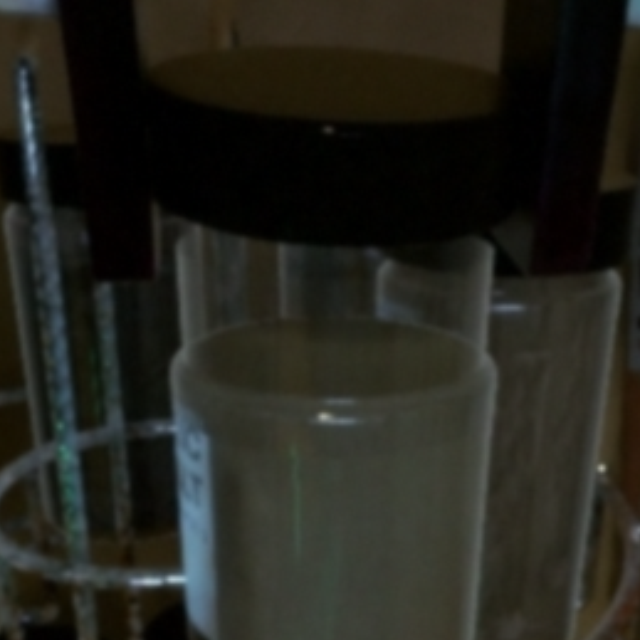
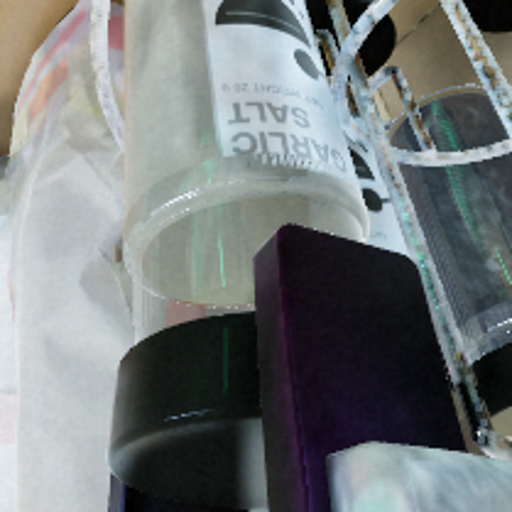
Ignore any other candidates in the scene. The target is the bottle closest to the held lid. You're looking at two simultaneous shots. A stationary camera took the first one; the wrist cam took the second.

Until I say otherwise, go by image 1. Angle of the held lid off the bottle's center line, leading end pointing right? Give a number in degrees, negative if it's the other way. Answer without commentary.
-2
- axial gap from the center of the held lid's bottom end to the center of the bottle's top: 20.5 mm
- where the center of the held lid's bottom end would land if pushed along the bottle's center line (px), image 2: (250, 257)
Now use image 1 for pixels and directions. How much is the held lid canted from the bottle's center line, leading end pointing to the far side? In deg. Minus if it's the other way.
7
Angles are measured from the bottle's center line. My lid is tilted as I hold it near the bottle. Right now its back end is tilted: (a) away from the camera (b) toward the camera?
b
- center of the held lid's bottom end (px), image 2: (268, 379)
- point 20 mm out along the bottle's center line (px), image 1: (334, 192)
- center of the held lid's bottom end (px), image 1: (332, 188)
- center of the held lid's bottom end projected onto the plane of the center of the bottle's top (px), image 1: (332, 352)
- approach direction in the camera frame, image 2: [-0.12, -0.74, 0.67]
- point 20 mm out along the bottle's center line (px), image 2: (266, 376)
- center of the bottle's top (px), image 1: (333, 352)
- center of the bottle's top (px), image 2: (249, 258)
